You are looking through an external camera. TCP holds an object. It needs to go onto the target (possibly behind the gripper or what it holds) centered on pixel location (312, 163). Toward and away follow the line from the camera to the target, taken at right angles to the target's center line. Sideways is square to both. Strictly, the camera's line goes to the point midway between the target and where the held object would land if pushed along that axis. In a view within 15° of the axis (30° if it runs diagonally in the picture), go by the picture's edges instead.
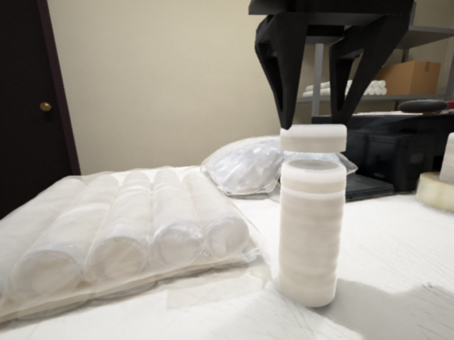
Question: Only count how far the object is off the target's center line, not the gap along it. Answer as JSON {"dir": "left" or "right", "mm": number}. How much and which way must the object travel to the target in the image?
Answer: {"dir": "right", "mm": 2.3}
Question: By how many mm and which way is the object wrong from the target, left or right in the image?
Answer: 2.3 mm left
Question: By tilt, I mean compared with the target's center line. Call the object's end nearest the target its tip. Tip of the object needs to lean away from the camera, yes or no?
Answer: Yes
